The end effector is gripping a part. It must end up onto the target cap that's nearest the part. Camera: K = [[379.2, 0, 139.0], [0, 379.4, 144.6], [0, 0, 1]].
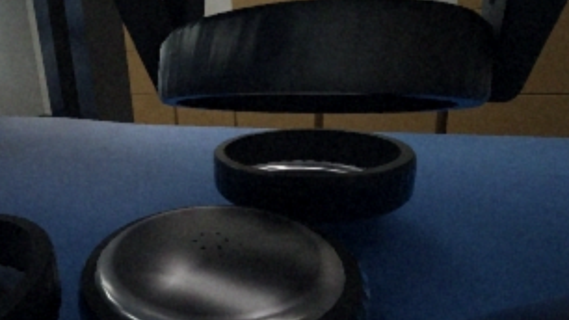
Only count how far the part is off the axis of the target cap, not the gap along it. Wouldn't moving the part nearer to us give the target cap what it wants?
Yes
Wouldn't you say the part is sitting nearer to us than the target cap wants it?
No
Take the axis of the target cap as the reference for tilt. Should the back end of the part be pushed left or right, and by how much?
Left, 5°
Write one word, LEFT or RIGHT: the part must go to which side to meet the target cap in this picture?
LEFT
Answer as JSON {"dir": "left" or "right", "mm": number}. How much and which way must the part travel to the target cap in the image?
{"dir": "left", "mm": 18.4}
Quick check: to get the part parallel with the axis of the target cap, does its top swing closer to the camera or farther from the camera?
closer
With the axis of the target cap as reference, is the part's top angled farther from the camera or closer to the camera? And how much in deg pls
farther, 13°
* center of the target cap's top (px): (210, 240)
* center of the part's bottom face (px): (298, 106)
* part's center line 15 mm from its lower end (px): (302, 31)
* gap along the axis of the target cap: 25.1 mm
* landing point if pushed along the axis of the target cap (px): (299, 219)
